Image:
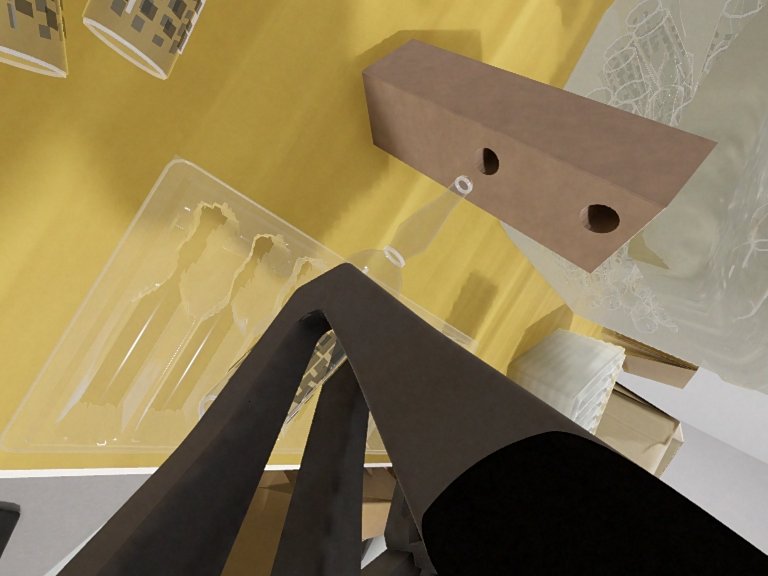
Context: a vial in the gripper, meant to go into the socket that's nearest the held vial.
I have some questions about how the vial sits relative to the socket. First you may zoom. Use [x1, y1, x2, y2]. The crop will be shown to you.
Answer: [380, 100, 550, 270]
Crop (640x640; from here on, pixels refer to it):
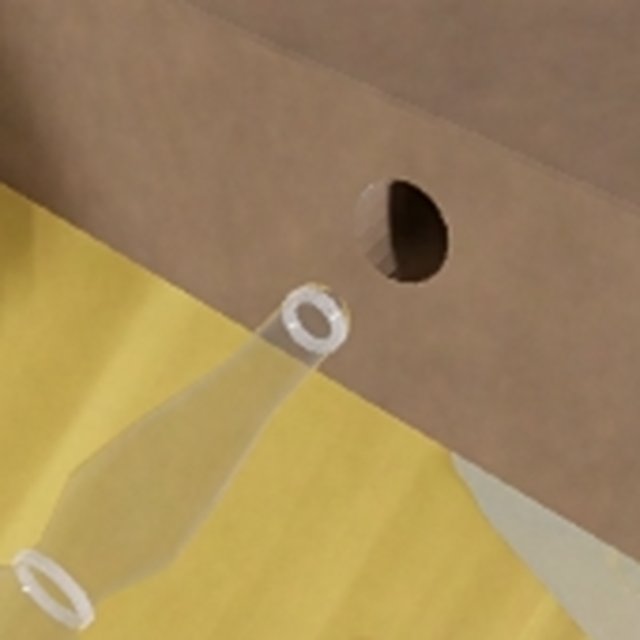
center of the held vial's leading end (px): (338, 295)
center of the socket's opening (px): (400, 233)
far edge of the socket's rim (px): (368, 261)
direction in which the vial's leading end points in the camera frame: [0.67, -0.71, 0.22]
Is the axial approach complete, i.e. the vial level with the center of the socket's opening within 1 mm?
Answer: no
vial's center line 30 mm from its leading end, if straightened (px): (52, 545)
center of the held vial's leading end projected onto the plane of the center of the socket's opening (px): (435, 211)
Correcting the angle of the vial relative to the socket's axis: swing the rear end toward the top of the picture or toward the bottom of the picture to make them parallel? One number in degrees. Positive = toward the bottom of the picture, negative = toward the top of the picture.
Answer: -4.1
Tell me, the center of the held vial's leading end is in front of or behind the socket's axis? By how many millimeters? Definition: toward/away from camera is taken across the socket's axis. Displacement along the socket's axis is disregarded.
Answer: in front, 3.9 mm
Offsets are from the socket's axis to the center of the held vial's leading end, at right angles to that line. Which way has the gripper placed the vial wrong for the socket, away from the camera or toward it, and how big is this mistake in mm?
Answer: Toward the camera, 3.9 mm.
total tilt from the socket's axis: 4.1°
